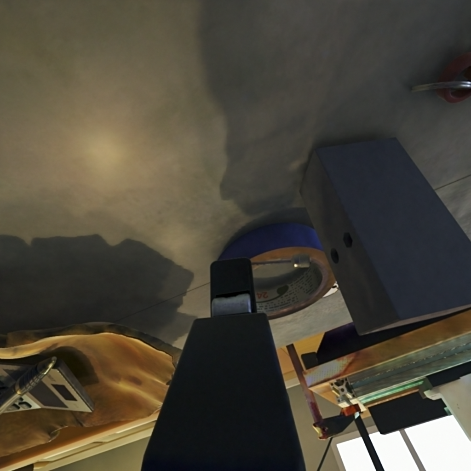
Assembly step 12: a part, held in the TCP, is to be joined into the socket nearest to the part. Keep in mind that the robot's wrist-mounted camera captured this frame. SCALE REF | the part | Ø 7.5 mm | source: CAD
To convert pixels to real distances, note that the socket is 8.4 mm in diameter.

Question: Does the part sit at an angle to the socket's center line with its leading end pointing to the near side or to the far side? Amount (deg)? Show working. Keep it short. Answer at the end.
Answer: If it were straight, the part would be seen about 69° from end-on
It's seen about 80° from end-on
Its back end leans 80 - 69 = 11° to the far side, so its leading end points to the near side
Answer: 11° to the near side
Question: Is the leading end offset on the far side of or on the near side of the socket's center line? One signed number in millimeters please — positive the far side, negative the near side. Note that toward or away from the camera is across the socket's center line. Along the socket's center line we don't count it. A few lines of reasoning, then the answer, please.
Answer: Leading end at [308, 260], socket at [334, 255]
Gap along the axis ≈ 12.1 mm
Pushed straight in, it lands at [329, 255]
Its miss has a component of 4.6 px to the far side
Scale that way ≈ 0.87 px/mm
Offset = 4.6 / 0.87 = 5.3 mm
Answer: 5.3
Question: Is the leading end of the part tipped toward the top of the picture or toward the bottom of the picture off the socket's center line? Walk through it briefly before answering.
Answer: Leading end at [308, 260]
30 mm back along its center line: [252, 263]
If it were straight, that would be at [254, 270]
The difference has a component of 7.4 px toward the top of the picture
At about 1.89 px/mm, that's 7.4 / 1.89 = 3.9 mm
Its back end leans asin(3.9 / 30) = 7° that way, so its leading end points toward the bottom of the picture
Answer: down
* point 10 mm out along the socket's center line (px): [316, 259]
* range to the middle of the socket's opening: 14.9 cm
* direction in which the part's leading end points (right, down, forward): [0.99, -0.08, -0.09]
